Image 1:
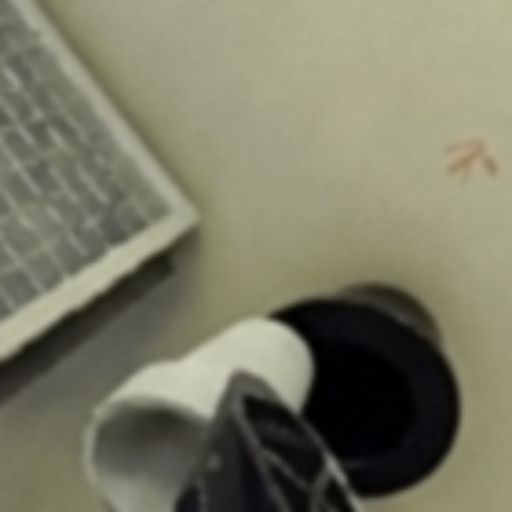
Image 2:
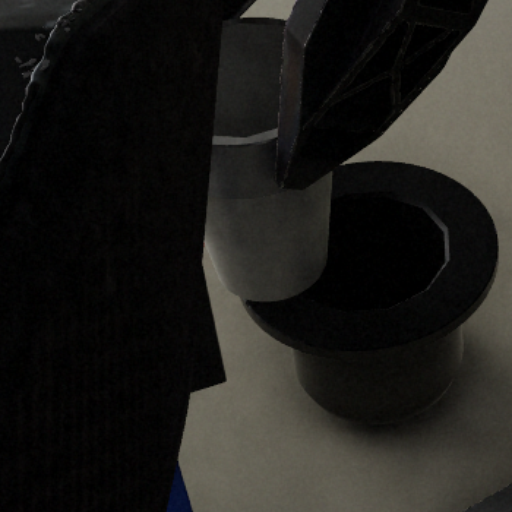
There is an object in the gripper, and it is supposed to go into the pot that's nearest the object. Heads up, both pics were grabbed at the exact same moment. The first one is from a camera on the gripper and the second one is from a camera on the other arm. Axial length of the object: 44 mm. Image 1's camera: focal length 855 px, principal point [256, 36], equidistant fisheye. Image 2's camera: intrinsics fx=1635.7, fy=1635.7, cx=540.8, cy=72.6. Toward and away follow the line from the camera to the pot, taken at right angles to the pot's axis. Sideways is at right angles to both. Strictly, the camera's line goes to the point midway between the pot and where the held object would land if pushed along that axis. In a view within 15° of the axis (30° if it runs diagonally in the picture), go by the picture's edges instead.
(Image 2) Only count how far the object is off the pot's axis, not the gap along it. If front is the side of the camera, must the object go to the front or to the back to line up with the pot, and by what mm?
To the back, 6 mm.
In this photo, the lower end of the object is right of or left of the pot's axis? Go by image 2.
left
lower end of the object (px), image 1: [265, 362]
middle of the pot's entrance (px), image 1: [342, 406]
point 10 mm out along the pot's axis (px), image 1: [328, 429]
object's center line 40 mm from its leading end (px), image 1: [180, 468]
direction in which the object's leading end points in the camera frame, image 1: [0.36, -0.12, 0.92]
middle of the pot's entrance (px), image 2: [366, 249]
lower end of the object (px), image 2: [272, 261]
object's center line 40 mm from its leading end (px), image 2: [245, 96]
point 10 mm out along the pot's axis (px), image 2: [362, 211]
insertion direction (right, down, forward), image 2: [0.02, 0.77, 0.64]
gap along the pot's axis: 7 mm
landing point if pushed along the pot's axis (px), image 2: [276, 288]
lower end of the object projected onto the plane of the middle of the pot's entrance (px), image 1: [277, 348]
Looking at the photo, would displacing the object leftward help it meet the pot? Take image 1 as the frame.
No
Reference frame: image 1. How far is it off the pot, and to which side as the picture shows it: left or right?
18 mm to the left
